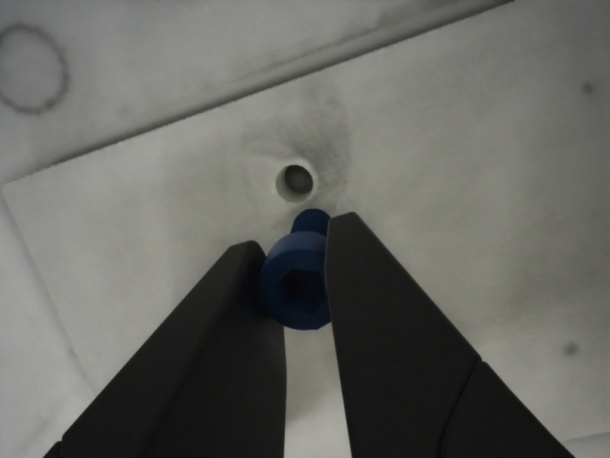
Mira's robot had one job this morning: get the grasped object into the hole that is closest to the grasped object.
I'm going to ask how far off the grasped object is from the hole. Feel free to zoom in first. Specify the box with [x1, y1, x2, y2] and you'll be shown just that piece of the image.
[250, 140, 420, 310]
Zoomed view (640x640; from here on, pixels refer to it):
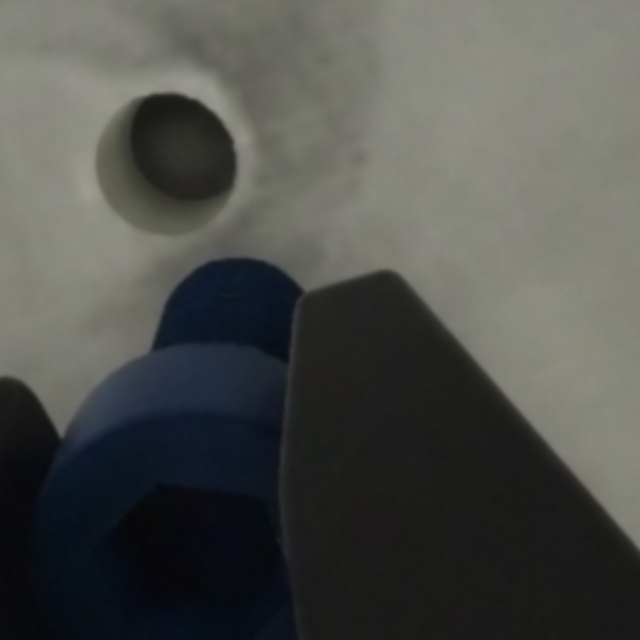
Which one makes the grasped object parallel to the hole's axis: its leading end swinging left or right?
Right
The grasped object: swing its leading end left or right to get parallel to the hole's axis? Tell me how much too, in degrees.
Right, 2 deg
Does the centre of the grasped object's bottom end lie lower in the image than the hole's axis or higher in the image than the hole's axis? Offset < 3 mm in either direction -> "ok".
Lower
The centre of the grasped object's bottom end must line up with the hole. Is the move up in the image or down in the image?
Up
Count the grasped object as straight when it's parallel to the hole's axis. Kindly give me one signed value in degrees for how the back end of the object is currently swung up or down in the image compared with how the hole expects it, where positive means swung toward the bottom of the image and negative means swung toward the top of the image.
+5°
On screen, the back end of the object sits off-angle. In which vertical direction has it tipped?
Down
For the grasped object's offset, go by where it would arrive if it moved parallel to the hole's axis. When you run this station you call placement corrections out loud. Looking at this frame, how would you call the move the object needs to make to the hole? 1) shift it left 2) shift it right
1
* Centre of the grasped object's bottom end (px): [238, 328]
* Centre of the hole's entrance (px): [165, 164]
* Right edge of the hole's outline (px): [236, 165]
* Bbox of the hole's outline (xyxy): [96, 94, 235, 233]
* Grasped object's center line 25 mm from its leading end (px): [201, 537]
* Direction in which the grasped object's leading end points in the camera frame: [0.08, -0.32, 0.94]
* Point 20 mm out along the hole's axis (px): [112, 215]
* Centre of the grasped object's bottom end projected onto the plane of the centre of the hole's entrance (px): [268, 257]
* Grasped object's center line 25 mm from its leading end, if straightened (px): [175, 479]
